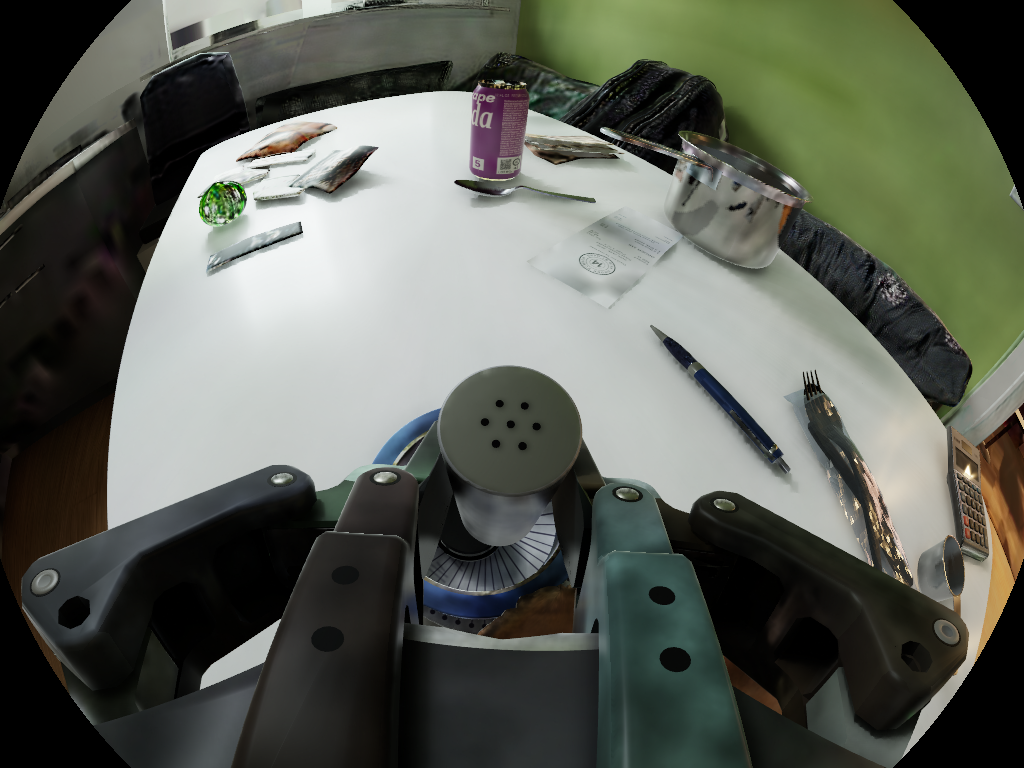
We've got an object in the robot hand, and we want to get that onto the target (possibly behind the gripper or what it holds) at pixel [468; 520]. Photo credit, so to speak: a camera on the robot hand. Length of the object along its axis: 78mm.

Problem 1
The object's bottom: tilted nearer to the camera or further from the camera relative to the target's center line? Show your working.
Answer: Bottom at [498, 508]
50 mm back along its center line: [504, 468]
If it were straight, that would be at [508, 454]
The difference has a component of 13.7 px nearer to the camera
At about 3.18 px/mm, that's 13.7 / 3.18 = 4.3 mm
Its back end leans asin(4.3 / 50) = 5° that way, so its bottom points further from the camera
=> Further
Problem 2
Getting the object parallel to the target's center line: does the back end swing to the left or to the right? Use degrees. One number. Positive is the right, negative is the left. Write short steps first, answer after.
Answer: Bottom at [498, 508]
50 mm back along its center line: [504, 468]
If it were straight, that would be at [508, 454]
The difference has a component of 3.6 px to the left
At about 3.53 px/mm, that's 3.6 / 3.53 = 1.0 mm
Its back end leans asin(1.0 / 50) = 1° that way, so its bottom points to the right
=> 1
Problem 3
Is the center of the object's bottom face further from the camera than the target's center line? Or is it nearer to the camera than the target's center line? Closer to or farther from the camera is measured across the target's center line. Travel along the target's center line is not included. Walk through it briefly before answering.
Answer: Bottom at [498, 508], target at [468, 520]
Gap along the axis ≈ 12.6 mm
Pushed straight on, it lands at [497, 517]
Its miss has a component of 5.9 px further from the camera
Scale that way ≈ 2.17 px/mm
Offset = 5.9 / 2.17 = 2.7 mm
=> Further
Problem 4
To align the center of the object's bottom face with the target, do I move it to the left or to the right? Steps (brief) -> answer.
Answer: Bottom at [498, 508], target at [468, 520]
Gap along the axis ≈ 12.6 mm
Pushed straight on, it lands at [497, 517]
Its miss has a component of 27.9 px to the right
Scale that way ≈ 2.31 px/mm
Offset = 27.9 / 2.31 = 12.1 mm
=> Left
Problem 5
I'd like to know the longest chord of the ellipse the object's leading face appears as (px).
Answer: 77 px
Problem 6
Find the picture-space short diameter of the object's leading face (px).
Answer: 74 px
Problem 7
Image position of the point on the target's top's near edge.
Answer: [466, 554]
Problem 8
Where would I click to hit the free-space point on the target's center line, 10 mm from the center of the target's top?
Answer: [468, 514]
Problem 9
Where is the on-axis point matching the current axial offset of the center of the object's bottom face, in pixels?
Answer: [468, 512]
